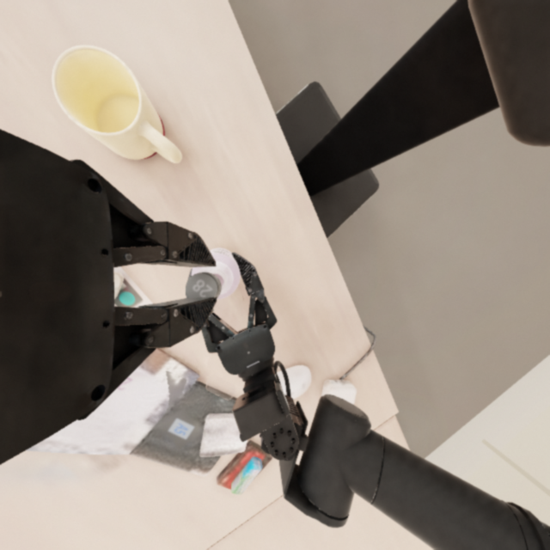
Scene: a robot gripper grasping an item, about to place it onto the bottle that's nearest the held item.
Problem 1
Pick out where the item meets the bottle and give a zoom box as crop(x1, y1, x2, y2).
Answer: crop(170, 230, 270, 330)
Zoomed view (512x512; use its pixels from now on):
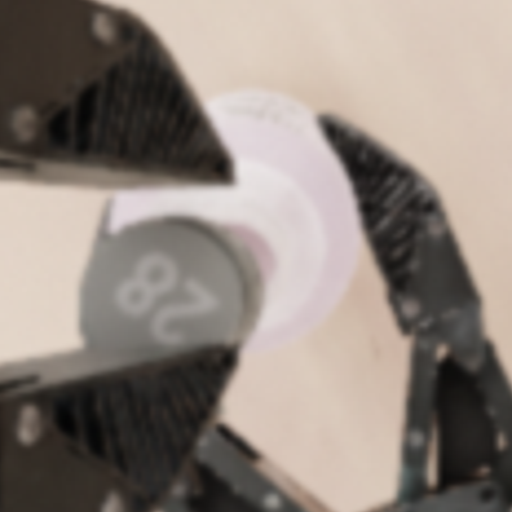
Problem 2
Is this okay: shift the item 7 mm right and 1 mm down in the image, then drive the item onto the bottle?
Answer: No. Swing the item's rear end 7° right and 12° down in the image, pivoting on its leading end. Then make that move, and slide it straight on.
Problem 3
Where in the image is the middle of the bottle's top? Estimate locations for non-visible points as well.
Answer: (227, 271)
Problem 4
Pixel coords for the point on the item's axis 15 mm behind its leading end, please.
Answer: (164, 298)
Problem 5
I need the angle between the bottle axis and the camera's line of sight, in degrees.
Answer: 13°
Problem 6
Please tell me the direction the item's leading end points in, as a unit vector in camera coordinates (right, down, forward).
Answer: [-0.10, 0.02, 0.99]
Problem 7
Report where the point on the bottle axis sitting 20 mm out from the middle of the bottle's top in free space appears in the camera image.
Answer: (221, 293)
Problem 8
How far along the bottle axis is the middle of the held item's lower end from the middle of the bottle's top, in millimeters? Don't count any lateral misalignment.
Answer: Unclear from nearly end-on: probably 17 to 42 mm. A side view would help.
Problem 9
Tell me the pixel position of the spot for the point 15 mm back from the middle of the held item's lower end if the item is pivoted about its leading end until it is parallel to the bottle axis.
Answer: (176, 314)
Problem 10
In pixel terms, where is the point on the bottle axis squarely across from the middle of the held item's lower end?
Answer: (220, 297)
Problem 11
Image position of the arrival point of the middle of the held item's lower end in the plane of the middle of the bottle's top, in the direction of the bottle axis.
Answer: (195, 267)
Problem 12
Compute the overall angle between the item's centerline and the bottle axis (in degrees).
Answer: 14°
